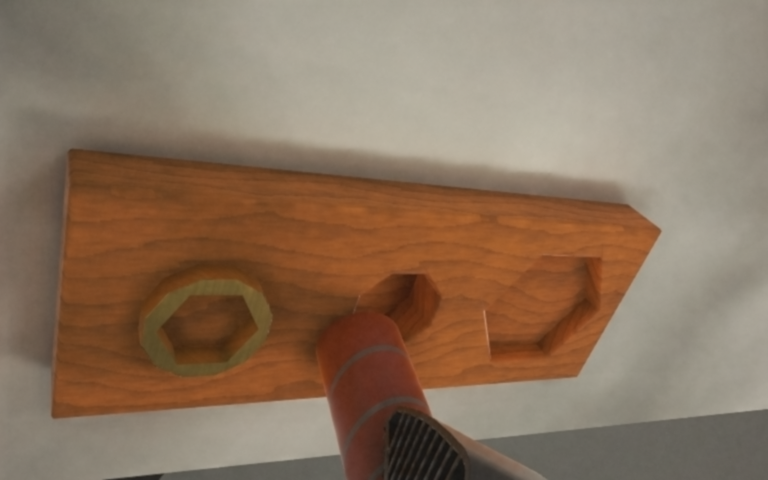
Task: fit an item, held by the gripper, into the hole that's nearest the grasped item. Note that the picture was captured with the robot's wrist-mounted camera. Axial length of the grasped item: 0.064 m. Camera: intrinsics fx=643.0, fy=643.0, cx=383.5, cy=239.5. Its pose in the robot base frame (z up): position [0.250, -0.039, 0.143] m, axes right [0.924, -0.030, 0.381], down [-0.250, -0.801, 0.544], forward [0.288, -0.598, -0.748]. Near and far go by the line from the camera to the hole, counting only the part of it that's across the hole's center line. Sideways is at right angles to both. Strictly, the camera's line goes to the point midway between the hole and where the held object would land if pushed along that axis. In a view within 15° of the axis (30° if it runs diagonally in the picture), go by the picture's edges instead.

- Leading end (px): (357, 341)
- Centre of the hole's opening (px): (396, 312)
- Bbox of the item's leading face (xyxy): [315, 309, 398, 371]
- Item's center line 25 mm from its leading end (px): (379, 411)
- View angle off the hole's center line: 48 deg
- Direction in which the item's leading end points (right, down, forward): [-0.25, -0.58, 0.77]
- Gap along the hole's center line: 2.0 mm
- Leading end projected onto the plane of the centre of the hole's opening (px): (354, 336)
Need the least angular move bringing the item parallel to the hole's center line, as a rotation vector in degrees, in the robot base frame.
[-1, 8, 0]
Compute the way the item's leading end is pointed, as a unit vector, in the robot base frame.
[0.13, 0.01, -0.99]
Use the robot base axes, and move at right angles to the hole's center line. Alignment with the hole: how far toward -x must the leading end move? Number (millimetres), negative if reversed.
-12.8
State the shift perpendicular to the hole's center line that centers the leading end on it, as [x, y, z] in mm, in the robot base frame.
[12.8, 4.4, 0.0]
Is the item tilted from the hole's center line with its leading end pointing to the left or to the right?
Right
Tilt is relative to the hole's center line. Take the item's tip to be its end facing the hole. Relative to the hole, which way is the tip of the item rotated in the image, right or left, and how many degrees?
Right, 7 degrees
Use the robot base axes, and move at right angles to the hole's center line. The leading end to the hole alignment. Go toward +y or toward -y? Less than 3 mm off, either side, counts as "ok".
+y
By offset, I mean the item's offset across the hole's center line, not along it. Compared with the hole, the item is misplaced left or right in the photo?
Left
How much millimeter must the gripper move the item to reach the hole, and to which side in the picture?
13.6 mm to the right
